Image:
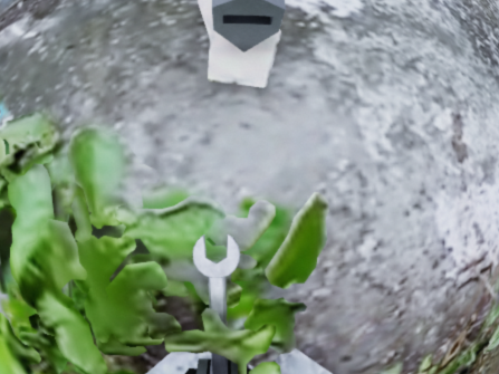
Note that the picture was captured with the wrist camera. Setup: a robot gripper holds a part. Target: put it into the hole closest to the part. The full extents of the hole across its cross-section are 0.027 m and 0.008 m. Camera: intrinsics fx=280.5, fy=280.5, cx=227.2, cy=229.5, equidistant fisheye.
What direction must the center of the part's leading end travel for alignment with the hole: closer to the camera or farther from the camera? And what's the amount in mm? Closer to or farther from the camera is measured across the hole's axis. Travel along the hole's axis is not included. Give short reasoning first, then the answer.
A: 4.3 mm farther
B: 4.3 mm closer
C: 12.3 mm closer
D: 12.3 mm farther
Leading end at (215, 233), hole at (247, 19)
Gap along the axis ≈ 116.1 mm
Pushed straight in, it lands at (215, 24)
Its miss has a component of 4.5 px farther from the camera
Scale that way ≈ 1.04 px/mm
Offset = 4.5 / 1.04 = 4.3 mm
Final answer: B
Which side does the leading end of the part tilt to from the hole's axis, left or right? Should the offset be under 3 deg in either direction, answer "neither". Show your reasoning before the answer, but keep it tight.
Leading end at (215, 233)
50 mm back along its center line: (218, 331)
If it were straight, that would be at (217, 331)
The difference has a component of 1.3 px right
At about 1.95 px/mm, that's 1.3 / 1.95 = 0.7 mm
Its rear end leans asin(0.7 / 50) = 1° that way, so its leading end points left
Final answer: neither
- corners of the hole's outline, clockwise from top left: (222, 15), (273, 16), (271, 24), (222, 23)
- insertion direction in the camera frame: [-0.01, -1.00, -0.06]
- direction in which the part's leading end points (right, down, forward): [-0.02, -1.00, -0.06]
